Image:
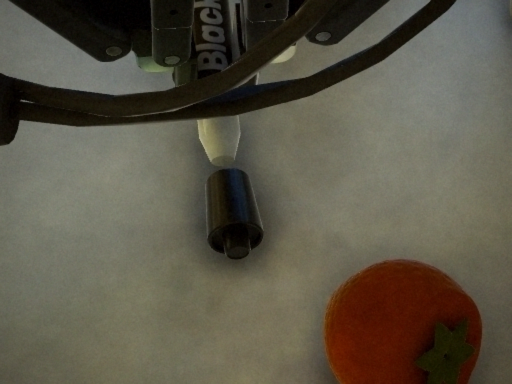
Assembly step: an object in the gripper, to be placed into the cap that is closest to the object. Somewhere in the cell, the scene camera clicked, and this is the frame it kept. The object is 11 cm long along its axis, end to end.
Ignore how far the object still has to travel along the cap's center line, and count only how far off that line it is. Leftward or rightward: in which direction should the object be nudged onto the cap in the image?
Rightward

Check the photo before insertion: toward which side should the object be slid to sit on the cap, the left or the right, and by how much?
The right, 1 mm

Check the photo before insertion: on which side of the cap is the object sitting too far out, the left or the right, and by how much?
The left, 1 mm

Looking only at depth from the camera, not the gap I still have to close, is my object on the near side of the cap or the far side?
It's on the near side.

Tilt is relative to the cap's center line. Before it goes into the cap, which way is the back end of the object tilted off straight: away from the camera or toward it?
The back end is tilted 12° toward the camera.
